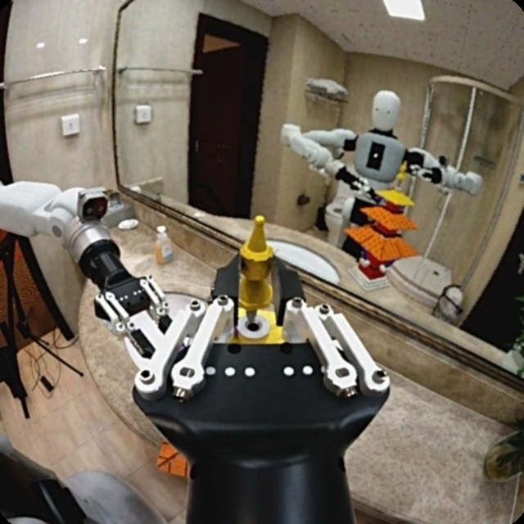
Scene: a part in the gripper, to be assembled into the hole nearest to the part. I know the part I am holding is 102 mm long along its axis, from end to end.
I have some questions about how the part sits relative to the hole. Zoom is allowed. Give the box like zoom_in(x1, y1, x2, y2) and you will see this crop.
zoom_in(190, 270, 290, 370)
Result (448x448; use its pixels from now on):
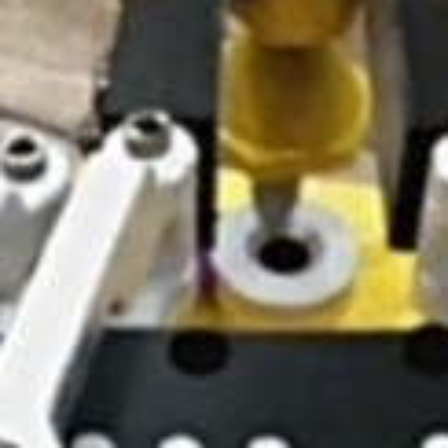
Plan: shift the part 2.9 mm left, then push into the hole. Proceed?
Not yet. That move goes the wrong way. Tilt the part's upper end 3.8° away from the camera, pivoting on its bottom. Move the part 2.9 mm right. Then push it straight in.
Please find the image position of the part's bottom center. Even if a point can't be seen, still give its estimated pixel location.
(271, 232)
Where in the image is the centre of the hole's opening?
(285, 246)
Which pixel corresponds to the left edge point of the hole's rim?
(248, 243)
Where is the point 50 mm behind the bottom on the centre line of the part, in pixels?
(288, 42)
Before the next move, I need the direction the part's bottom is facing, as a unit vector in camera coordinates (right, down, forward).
[-0.09, 0.79, 0.61]
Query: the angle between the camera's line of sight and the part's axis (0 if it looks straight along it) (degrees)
38.8°
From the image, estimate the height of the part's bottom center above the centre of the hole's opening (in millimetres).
3.8 mm
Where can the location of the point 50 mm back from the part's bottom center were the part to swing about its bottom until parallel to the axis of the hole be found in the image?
(288, 29)
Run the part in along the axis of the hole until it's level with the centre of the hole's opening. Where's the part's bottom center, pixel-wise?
(270, 245)
